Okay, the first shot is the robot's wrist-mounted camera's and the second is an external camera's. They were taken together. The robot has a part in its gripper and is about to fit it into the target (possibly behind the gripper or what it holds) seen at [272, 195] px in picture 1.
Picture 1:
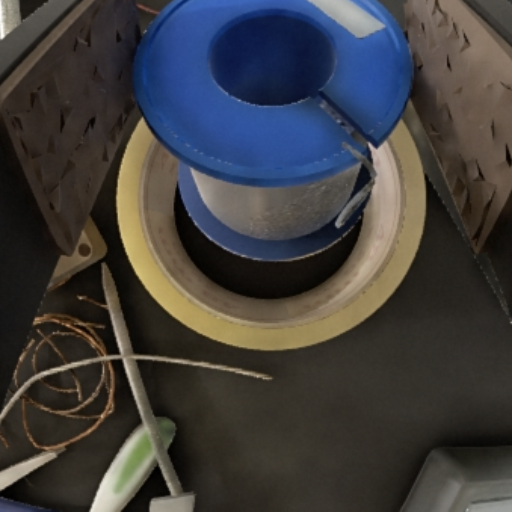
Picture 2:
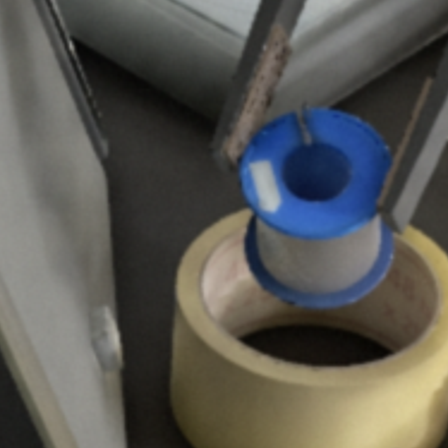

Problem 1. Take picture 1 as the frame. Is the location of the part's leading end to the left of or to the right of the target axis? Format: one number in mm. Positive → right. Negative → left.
0.4

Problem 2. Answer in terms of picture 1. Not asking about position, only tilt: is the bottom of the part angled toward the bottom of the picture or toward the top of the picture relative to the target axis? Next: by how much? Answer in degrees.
Down, 19°

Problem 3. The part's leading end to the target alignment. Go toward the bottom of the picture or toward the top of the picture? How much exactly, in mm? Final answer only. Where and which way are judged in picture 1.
Down, 5.1 mm

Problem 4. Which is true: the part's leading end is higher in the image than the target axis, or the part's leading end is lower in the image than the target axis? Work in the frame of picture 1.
Higher
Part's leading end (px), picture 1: [275, 168]
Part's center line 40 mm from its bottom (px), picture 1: [272, 67]
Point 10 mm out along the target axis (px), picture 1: [273, 192]
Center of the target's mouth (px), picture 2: [320, 289]
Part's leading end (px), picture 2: [318, 245]
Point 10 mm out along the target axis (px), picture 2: [323, 266]
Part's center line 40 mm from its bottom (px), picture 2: [316, 178]
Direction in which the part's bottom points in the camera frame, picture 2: [0.00, 0.50, 0.86]
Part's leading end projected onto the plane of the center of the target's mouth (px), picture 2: [313, 298]
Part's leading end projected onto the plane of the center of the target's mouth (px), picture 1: [273, 178]

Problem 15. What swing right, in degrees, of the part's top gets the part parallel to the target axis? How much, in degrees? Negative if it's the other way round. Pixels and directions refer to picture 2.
4

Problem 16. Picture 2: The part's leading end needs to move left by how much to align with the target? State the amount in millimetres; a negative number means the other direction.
-2.1

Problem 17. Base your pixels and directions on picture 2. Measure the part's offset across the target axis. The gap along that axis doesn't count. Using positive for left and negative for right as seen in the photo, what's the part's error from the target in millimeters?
+2.1 mm
